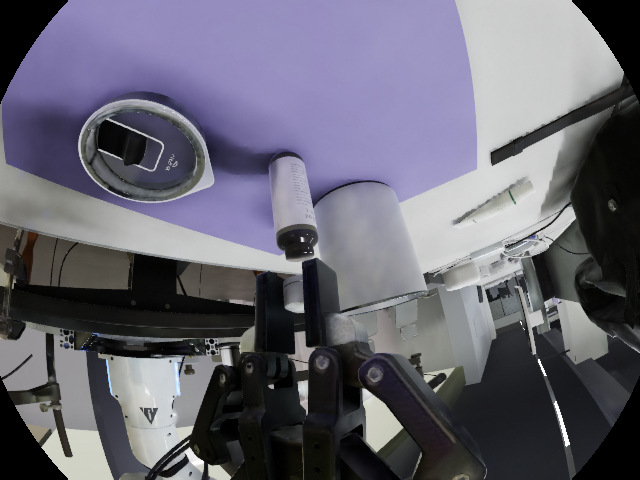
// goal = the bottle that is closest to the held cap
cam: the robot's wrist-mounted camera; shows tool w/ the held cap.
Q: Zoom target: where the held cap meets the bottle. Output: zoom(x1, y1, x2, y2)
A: zoom(250, 220, 350, 320)
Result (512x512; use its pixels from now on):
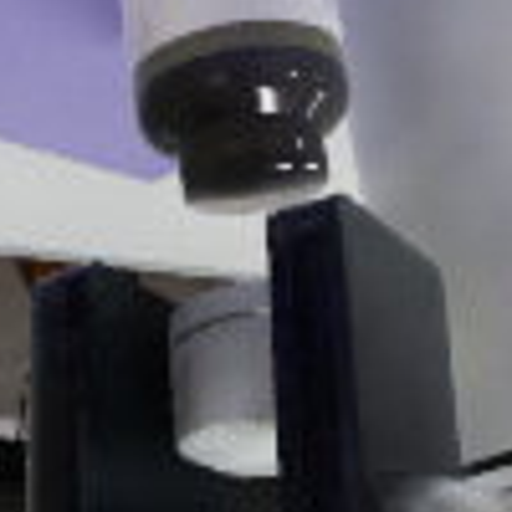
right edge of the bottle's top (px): (331, 177)
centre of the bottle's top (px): (257, 189)
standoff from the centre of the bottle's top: 15.6 mm
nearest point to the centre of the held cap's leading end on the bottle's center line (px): (280, 330)
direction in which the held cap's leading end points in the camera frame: [-0.08, -0.84, 0.53]
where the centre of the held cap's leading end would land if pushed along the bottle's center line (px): (255, 172)
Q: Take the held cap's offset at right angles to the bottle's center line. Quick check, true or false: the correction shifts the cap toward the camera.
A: False
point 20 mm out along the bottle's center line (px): (286, 371)
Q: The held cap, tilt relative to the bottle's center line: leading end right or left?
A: right
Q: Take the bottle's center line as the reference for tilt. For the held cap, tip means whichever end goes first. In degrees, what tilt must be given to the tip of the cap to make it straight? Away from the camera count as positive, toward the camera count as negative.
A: -9°
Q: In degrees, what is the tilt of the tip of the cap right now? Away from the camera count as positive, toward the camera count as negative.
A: +9°
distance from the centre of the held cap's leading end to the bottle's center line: 5.2 mm
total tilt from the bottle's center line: 10°
